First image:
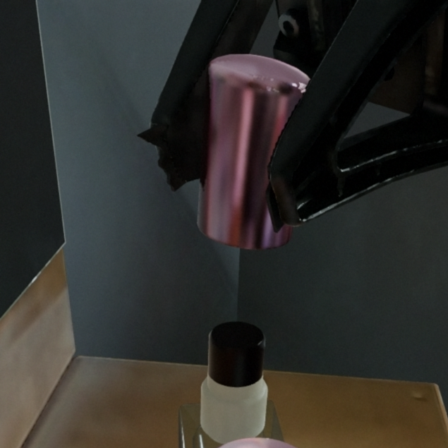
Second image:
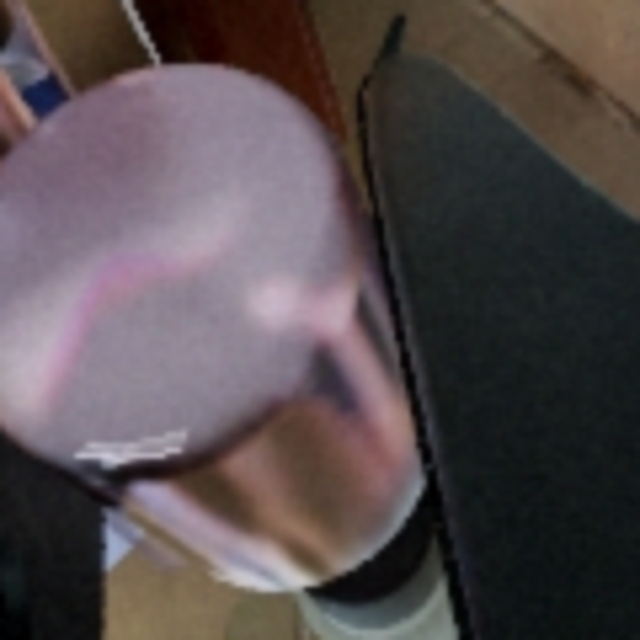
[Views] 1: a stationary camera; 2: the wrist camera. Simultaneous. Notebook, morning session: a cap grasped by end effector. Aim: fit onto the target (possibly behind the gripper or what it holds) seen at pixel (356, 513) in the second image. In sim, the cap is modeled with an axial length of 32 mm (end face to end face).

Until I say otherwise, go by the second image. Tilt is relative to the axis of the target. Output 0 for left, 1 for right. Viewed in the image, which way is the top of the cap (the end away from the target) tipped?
0
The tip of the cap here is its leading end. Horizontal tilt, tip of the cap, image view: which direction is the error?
Right
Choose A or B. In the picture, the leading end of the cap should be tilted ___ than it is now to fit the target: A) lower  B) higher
A
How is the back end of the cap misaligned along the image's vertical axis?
Tilted down
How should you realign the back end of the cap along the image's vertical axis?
Tilt it up
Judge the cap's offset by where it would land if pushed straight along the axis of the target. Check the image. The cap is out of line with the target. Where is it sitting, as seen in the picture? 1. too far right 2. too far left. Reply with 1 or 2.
2
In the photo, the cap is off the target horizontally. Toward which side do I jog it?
The right side
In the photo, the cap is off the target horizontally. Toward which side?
The left side
